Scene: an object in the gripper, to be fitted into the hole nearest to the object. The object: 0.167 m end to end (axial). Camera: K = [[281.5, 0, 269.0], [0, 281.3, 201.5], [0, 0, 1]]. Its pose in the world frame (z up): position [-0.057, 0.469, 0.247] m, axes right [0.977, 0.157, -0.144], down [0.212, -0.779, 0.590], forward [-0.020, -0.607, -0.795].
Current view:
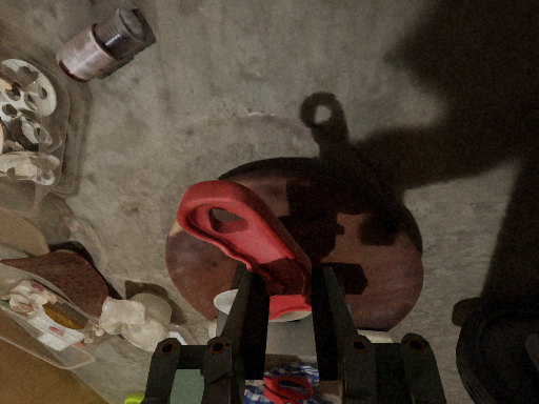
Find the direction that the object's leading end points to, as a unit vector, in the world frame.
[0.19, -0.94, -0.28]

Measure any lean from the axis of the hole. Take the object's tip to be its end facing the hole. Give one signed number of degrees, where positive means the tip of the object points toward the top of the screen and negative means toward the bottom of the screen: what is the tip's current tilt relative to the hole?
-15

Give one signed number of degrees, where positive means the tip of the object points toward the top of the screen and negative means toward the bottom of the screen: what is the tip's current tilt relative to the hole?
-15

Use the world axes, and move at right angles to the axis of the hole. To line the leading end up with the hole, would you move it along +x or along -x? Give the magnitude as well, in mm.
-x, 1 mm

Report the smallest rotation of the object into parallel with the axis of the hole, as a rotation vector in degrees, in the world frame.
[14, 3, -2]

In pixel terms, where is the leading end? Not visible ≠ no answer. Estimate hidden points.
(266, 321)

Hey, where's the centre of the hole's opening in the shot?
(265, 319)

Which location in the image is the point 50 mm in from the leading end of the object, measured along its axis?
(260, 301)

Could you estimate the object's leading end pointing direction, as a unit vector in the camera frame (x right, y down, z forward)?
[0.08, 0.61, 0.79]

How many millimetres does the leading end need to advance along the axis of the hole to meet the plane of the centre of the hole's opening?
Unclear from nearly end-on: roughly 0 to 22 mm. A side view would settle it.

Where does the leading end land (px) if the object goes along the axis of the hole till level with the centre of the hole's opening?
(267, 321)
